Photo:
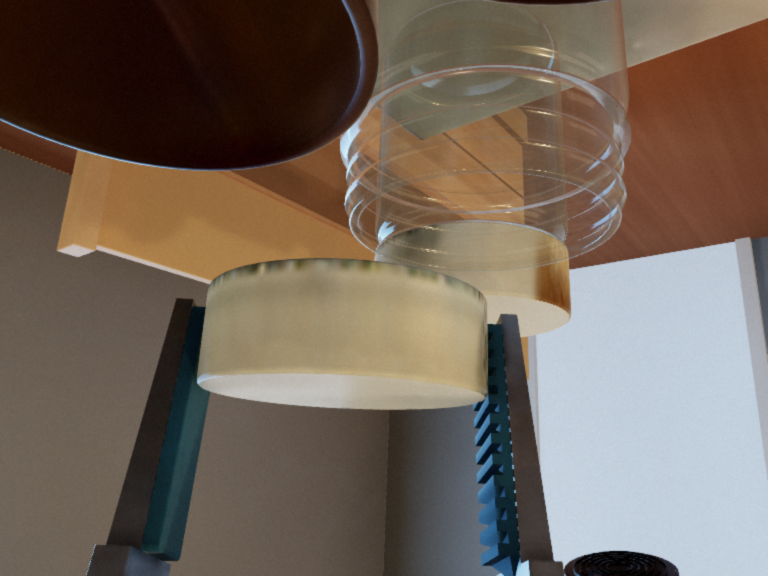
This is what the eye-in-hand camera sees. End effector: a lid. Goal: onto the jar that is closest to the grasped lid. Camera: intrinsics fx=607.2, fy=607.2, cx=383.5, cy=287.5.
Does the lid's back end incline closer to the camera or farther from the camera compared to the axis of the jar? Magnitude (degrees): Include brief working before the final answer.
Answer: Leading end at (349, 303)
20 mm back along its center line: (344, 392)
If it were straight, that would be at (344, 392)
The difference has a component of 0.0 px closer to the camera
At about 0.74 px/mm, that's 0.0 / 0.74 = 0.0 mm
Its back end leans asin(0.0 / 20) = 0° that way
Answer: 0°

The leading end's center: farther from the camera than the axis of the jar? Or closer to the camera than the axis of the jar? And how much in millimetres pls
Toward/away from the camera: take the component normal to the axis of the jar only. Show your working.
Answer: Leading end at (349, 303), jar at (480, 231)
Gap along the axis ≈ 13.2 mm
Pushed straight on, it lands at (352, 248)
Its miss has a component of 19.8 px farther from the camera
Scale that way ≈ 1.65 px/mm
Offset = 19.8 / 1.65 = 12.0 mm
Answer: 12.0 mm farther

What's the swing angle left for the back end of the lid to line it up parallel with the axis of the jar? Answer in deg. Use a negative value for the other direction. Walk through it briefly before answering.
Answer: Leading end at (349, 303)
20 mm back along its center line: (344, 392)
If it were straight, that would be at (344, 392)
The difference has a component of 0.0 px right
At about 4.63 px/mm, that's 0.0 / 4.63 = 0.0 mm
Its back end leans asin(0.0 / 20) = 0° that way
Answer: 0

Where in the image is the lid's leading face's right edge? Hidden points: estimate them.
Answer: (486, 307)

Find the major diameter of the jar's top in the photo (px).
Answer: 274

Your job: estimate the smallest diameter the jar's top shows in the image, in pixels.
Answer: 104

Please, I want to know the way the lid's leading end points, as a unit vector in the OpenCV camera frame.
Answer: [0.04, -0.96, 0.29]

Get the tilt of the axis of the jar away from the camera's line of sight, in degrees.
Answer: 68
